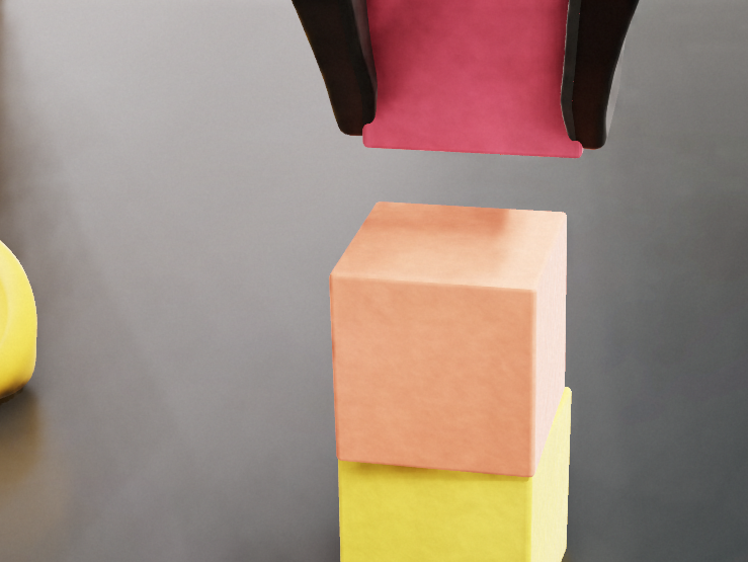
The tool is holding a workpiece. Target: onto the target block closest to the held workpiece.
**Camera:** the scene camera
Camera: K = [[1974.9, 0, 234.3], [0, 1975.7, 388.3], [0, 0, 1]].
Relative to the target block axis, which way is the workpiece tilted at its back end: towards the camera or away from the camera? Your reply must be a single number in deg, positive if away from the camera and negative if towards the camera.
-1

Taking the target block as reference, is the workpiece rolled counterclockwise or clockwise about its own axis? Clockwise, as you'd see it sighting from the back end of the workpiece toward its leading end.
Counterclockwise

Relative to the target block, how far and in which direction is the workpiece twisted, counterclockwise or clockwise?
It's twisted 3° counterclockwise.

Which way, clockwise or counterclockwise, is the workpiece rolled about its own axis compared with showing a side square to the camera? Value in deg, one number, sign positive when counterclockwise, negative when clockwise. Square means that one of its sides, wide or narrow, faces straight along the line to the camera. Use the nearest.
-7

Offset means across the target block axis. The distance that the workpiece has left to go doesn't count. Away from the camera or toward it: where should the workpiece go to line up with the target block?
Toward it

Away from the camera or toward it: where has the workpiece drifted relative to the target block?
Away from it

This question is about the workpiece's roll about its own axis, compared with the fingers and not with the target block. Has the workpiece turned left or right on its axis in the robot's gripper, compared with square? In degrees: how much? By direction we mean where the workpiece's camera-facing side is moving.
Right, 2°

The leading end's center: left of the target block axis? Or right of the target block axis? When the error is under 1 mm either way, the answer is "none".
Right

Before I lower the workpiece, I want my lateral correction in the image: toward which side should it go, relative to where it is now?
The left.

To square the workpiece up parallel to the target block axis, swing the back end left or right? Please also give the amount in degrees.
Left, 1°

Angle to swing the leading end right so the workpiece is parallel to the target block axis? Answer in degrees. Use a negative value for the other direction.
1
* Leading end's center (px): [483, 118]
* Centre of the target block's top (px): [451, 241]
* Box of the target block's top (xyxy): [326, 198, 569, 289]
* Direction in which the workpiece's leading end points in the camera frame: [0.04, 0.88, 0.46]
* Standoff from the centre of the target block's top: 18.1 mm
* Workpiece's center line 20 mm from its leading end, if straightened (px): [483, 3]
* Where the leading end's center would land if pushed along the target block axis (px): [482, 217]
